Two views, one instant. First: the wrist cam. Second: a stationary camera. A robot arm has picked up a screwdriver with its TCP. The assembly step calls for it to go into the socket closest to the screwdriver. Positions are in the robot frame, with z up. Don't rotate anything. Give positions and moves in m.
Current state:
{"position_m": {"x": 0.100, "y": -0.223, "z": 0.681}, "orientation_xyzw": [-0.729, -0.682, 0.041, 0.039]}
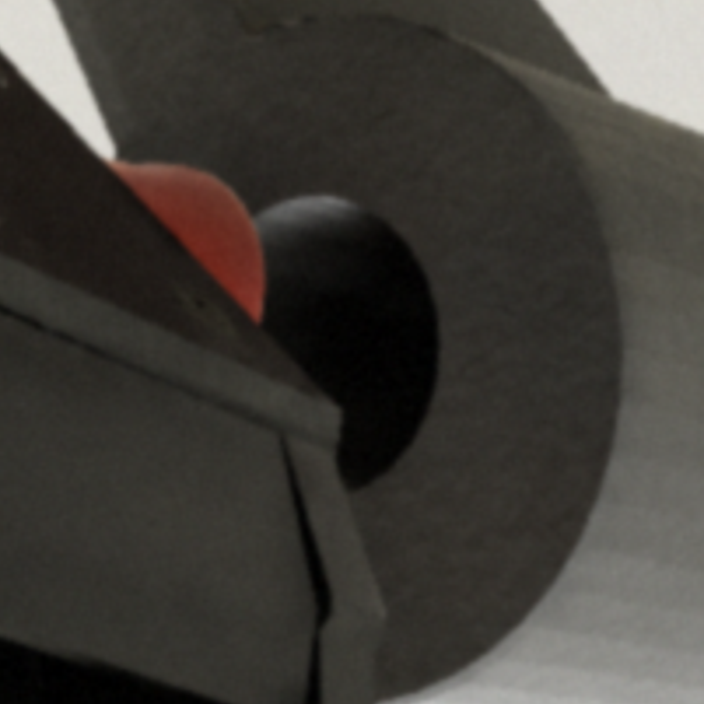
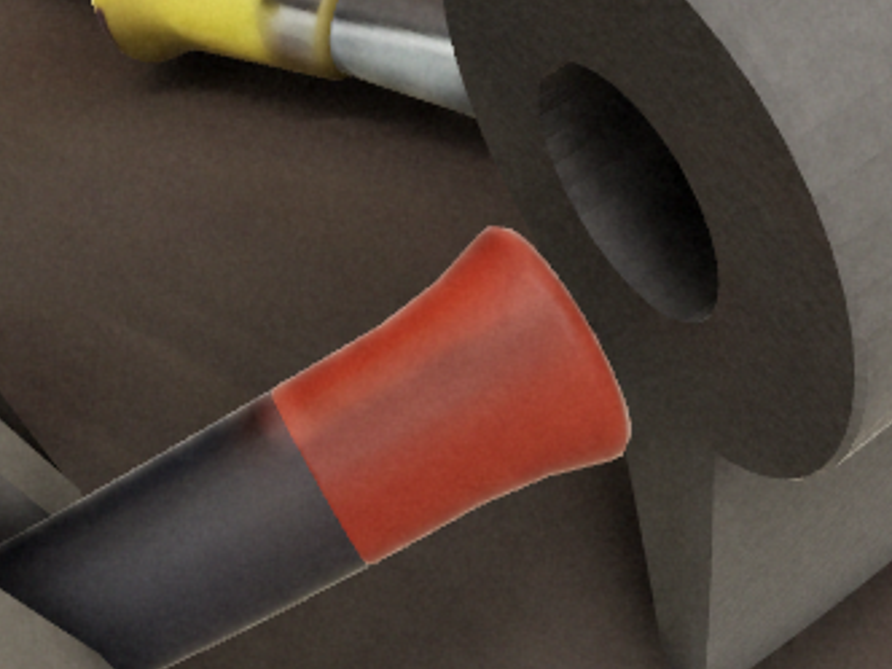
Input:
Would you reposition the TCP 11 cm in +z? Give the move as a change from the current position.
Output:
{"x": 0.000, "y": 0.000, "z": 0.110}

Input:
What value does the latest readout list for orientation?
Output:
[-0.729, -0.682, 0.041, 0.039]
